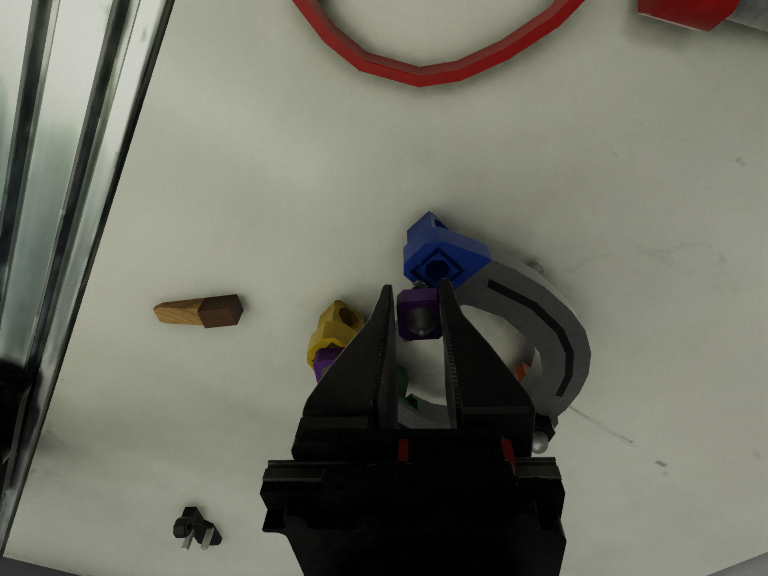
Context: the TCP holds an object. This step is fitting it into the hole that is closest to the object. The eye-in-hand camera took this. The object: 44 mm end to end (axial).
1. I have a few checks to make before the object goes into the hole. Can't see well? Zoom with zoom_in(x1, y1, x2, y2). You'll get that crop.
zoom_in(350, 240, 470, 360)
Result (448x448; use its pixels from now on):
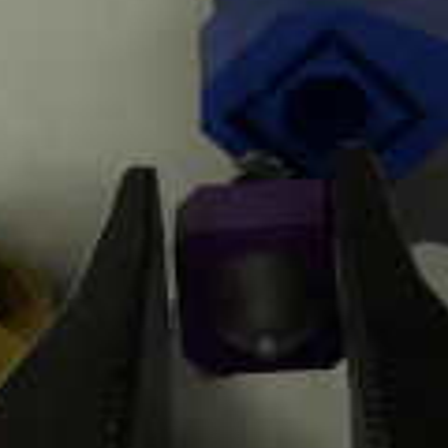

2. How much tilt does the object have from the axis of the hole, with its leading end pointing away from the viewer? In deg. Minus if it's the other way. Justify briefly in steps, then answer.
If it were straight, the object would be seen about 34° from end-on
It's seen about 29° from end-on
Its tail end leans 34 - 29 = 5° toward the viewer, so its leading end points away from the viewer
Final answer: 5

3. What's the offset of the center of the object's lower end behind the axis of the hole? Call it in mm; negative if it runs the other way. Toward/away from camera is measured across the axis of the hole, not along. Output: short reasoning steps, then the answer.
Leading end at [258, 163], hole at [327, 117]
Gap along the axis ≈ 1.7 mm
Pushed straight in, it lands at [257, 156]
Its miss has a component of 30.6 px away from the viewer
Scale that way ≈ 6.08 px/mm
Offset = 30.6 / 6.08 = 5.0 mm
Final answer: 5.0

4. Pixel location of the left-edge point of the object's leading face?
[235, 166]

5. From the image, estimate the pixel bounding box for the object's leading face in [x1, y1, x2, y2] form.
[235, 144, 280, 183]
